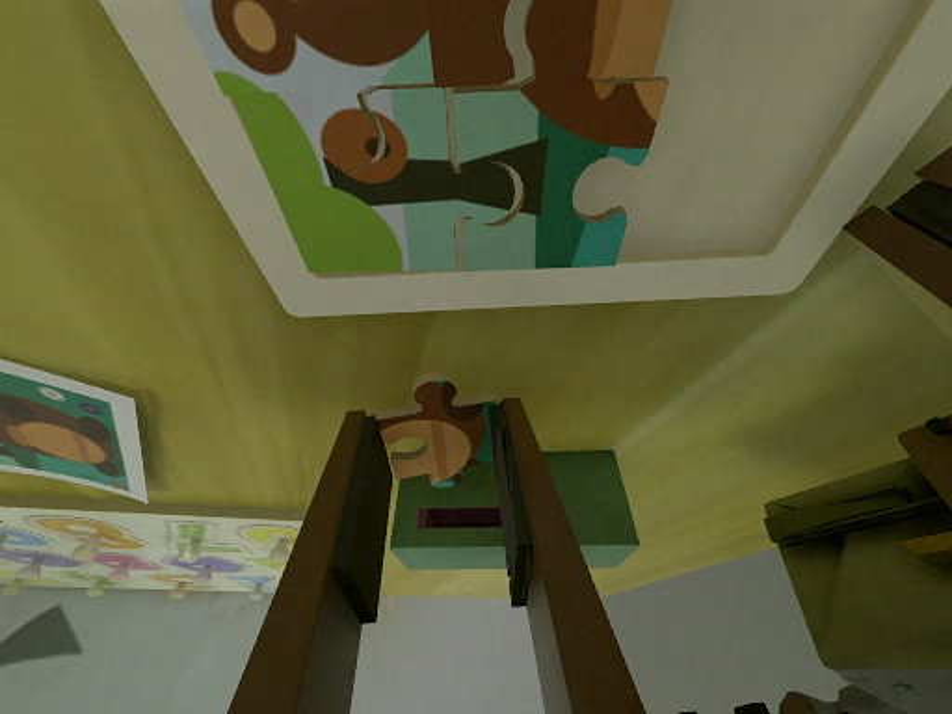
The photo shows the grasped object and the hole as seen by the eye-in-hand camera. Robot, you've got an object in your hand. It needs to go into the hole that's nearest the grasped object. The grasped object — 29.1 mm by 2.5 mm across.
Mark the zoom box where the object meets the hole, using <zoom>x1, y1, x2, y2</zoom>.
<zoom>350, 350, 580, 580</zoom>
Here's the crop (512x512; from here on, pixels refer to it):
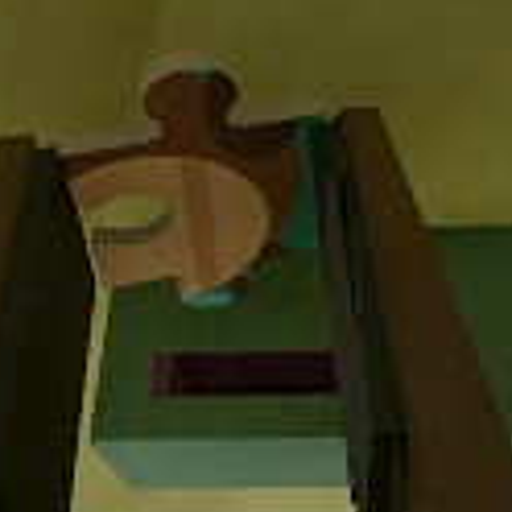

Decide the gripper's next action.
Tilt the object's back end 4° to the left and 4° toward the viewer, pivoting on its leading end. Twist it 12° clockwise, as seen from its back end. Move the object 5.6 mm to the right and 6.9 mm toward the viewer. Then guide it straight in.

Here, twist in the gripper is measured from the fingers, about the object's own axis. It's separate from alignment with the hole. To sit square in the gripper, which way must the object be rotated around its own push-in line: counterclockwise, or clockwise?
It must be rotated clockwise, by 6 degrees.

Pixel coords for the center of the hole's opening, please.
(274, 372)

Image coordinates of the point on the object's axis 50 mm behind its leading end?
(185, 59)

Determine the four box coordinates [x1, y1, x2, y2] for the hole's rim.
[169, 351, 380, 394]

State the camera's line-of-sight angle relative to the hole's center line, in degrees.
18°

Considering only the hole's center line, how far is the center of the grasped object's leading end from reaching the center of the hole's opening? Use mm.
17.0 mm

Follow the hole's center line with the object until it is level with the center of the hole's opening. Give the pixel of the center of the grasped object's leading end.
(229, 339)

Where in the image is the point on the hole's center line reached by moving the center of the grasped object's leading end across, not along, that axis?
(267, 332)
